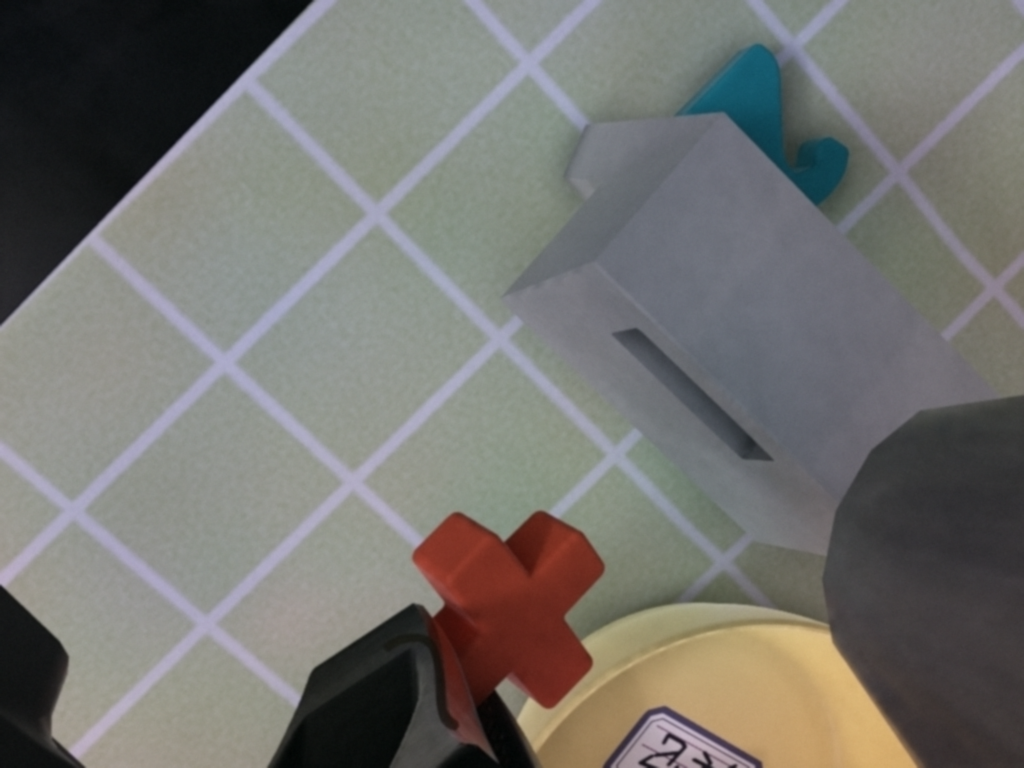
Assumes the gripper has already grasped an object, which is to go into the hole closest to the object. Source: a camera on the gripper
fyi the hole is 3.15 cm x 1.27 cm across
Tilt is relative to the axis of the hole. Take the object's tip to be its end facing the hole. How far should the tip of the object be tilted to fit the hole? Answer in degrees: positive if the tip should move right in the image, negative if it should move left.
-4°
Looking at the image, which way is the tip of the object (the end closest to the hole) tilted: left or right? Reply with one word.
right
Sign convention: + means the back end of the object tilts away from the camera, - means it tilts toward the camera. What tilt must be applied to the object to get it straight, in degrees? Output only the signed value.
+4
